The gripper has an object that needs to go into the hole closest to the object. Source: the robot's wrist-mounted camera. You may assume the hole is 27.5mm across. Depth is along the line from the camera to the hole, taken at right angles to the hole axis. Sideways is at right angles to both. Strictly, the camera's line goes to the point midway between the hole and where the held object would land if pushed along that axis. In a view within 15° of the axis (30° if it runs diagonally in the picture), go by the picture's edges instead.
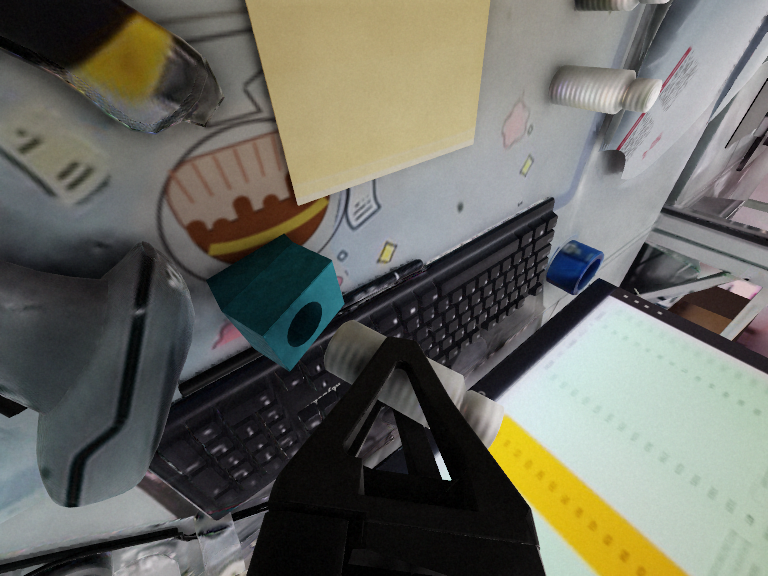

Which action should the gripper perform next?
Swing the object's back end 6 deg closer to the camera, pivoting on its leading end. Shift the object 12.2 mm farther from the camera. Then push it straight in.

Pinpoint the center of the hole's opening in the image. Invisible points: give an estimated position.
(305, 324)

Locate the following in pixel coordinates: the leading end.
(337, 343)

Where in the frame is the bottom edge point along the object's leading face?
(324, 367)

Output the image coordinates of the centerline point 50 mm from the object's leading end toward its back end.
(431, 393)

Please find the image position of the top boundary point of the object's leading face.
(350, 319)

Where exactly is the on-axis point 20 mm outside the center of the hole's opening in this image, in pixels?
(334, 340)

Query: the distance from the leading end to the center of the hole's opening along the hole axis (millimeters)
27.5 mm

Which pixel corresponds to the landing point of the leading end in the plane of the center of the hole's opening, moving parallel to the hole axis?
(295, 318)
